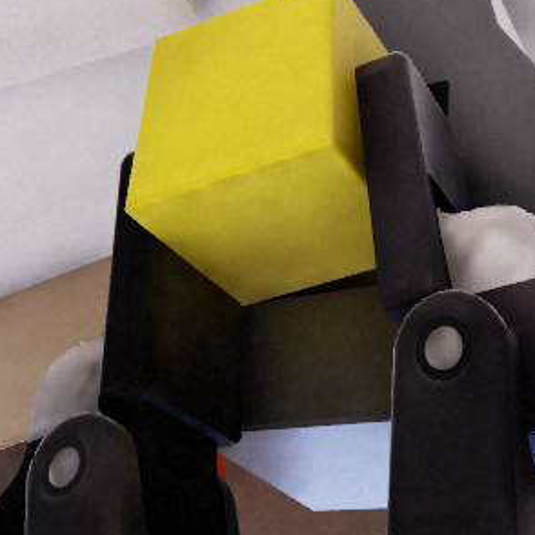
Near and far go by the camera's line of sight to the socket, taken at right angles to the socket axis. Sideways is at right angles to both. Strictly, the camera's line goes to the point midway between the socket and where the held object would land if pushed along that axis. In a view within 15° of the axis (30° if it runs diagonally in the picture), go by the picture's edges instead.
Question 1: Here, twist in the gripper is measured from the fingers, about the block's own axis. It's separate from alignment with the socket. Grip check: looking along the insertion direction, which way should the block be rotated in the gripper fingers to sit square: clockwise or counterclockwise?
Counterclockwise
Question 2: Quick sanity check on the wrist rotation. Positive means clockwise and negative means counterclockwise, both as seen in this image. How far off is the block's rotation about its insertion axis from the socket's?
-7°
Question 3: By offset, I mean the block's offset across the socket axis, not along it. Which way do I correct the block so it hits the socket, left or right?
right
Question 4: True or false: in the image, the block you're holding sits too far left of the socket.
True
